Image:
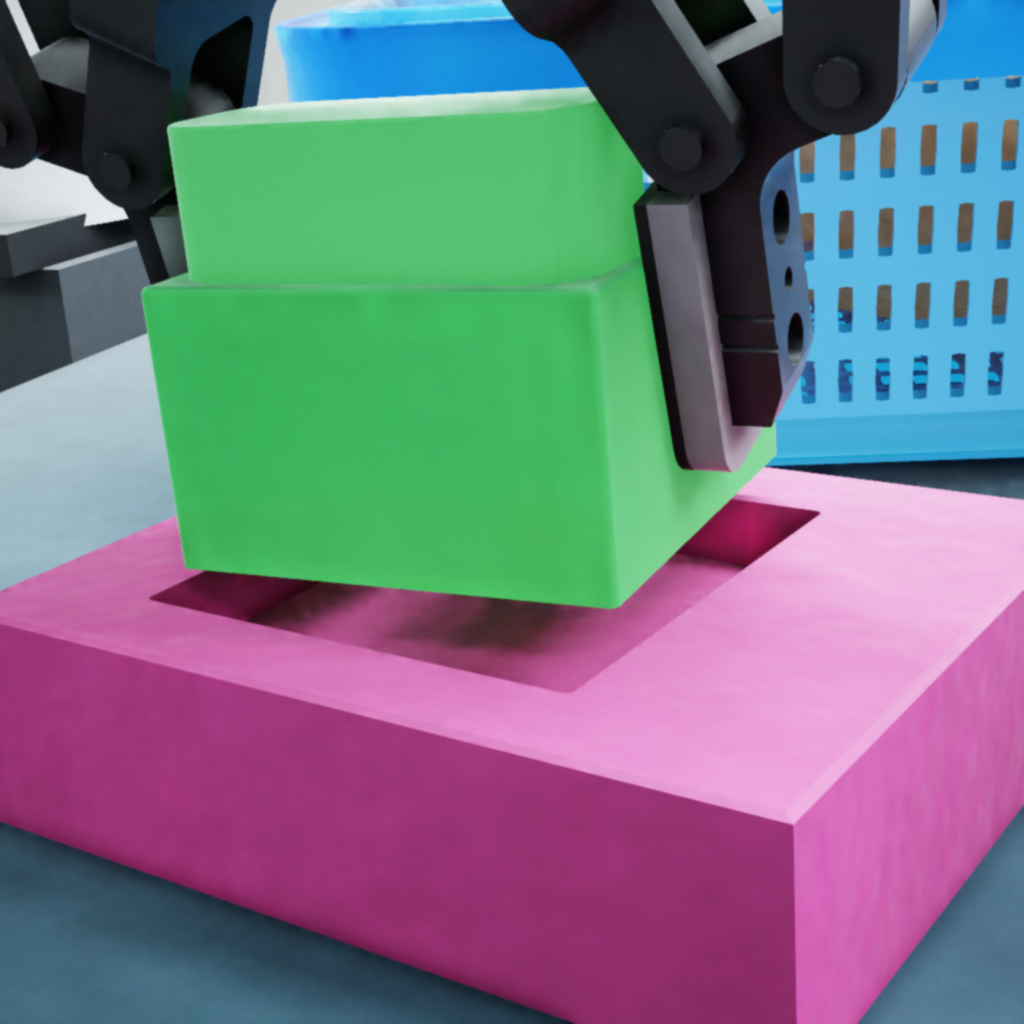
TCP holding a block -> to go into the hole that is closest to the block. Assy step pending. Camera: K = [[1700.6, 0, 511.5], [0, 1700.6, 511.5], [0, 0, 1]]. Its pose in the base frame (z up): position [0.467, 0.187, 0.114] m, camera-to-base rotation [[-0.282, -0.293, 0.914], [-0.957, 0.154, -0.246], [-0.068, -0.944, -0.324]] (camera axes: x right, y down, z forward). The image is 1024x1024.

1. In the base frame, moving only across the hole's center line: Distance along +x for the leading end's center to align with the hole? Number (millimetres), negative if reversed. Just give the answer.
-2.6
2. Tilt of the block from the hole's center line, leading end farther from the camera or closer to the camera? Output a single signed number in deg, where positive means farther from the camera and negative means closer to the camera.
-1
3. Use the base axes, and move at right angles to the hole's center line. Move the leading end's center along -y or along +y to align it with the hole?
+y
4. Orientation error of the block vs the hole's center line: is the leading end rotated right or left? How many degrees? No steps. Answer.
Right, 1 deg
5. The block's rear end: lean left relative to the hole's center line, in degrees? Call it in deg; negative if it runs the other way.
1
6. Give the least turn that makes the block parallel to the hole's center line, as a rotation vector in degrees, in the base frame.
[1, -1, 0]
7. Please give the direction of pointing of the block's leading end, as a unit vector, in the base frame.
[-0.01, -0.02, -1.00]
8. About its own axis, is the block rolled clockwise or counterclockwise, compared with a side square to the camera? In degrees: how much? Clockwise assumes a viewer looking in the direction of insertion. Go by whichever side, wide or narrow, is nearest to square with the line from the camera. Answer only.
Clockwise, 28 deg
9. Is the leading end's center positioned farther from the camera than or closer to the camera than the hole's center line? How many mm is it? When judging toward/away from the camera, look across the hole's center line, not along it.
Farther, 2.9 mm
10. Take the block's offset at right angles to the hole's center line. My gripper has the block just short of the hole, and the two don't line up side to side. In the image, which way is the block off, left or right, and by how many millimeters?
Right, 0.6 mm
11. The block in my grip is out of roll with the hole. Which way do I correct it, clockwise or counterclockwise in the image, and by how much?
Clockwise, by 9°.
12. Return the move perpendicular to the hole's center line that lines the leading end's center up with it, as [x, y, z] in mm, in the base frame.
[-2.6, 1.3, 0.0]
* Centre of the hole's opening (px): (494, 554)
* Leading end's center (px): (495, 507)
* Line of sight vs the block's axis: 72 deg
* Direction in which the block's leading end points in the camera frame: [0.09, 0.94, 0.32]
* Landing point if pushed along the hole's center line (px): (498, 546)
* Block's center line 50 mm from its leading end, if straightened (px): (468, 143)
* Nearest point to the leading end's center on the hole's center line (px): (491, 514)
